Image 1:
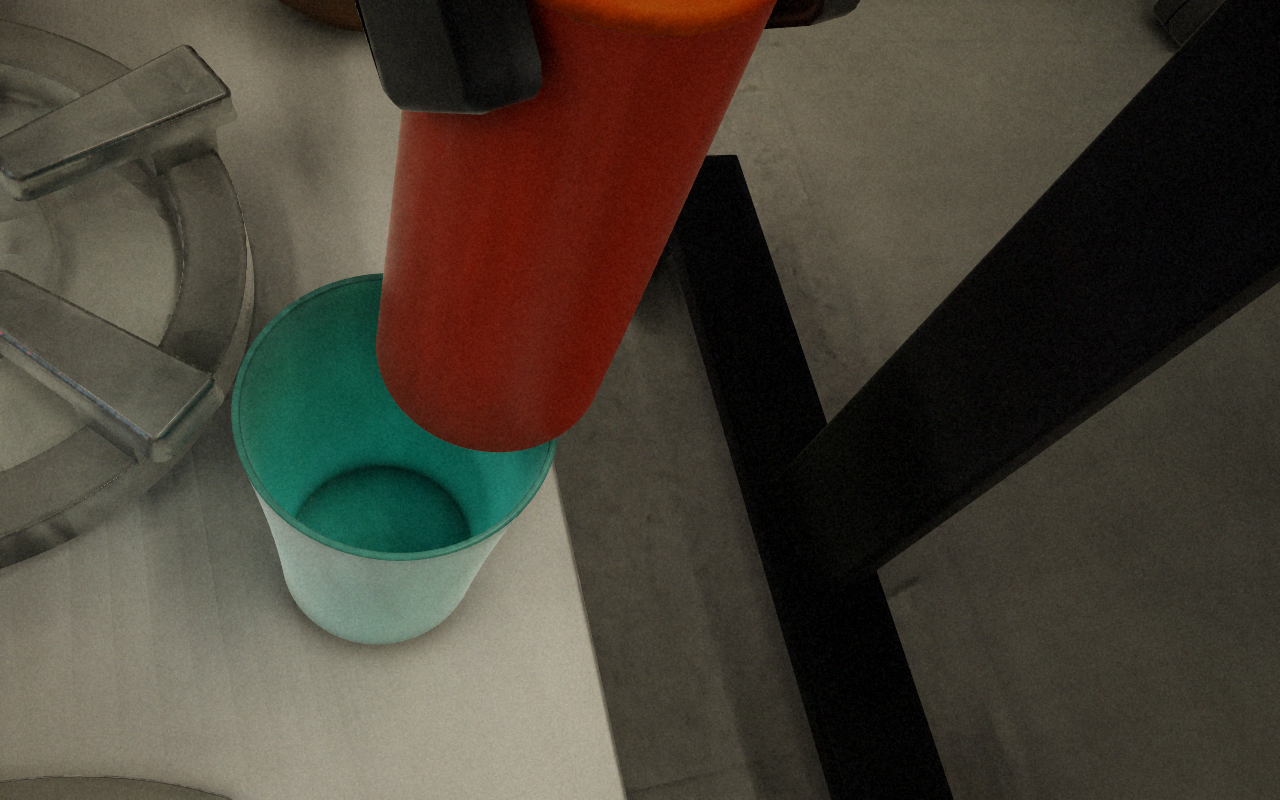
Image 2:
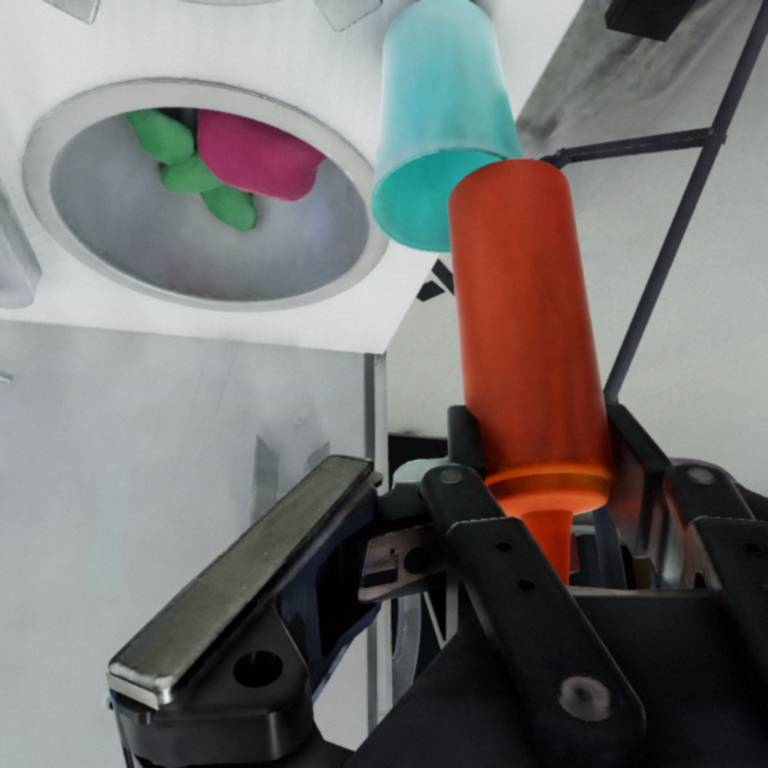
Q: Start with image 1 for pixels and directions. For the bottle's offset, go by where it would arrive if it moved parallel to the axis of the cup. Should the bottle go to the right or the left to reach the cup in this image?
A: The left
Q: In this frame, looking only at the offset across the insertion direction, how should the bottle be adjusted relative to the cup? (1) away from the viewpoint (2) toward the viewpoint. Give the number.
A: 2
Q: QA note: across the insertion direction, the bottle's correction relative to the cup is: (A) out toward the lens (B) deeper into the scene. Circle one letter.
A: A
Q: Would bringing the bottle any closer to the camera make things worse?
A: No
